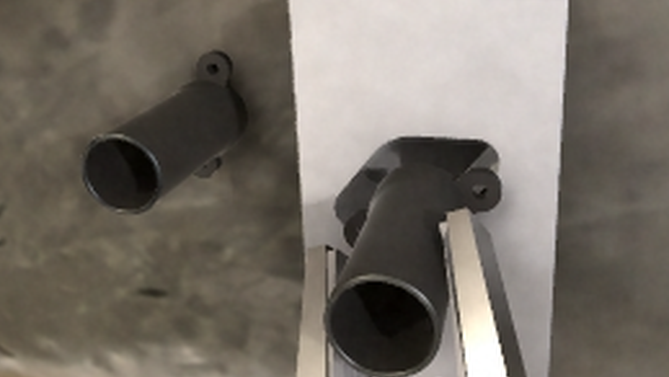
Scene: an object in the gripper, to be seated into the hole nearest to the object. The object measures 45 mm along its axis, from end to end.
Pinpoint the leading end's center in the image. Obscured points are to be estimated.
[421, 207]
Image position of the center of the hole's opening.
[414, 186]
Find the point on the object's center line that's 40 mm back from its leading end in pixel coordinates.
[386, 312]
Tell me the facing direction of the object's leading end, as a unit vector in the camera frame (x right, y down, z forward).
[0.17, -0.25, 0.95]
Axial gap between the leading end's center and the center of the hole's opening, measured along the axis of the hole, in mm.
0.5 mm
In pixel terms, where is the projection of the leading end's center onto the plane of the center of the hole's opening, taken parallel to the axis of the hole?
[422, 206]
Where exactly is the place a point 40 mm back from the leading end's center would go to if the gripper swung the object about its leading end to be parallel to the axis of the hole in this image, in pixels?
[387, 312]
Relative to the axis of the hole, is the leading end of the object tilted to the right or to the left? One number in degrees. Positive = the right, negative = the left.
0
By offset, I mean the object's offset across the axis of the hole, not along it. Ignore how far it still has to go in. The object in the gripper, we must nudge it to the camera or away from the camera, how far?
To the camera, 4.5 mm.
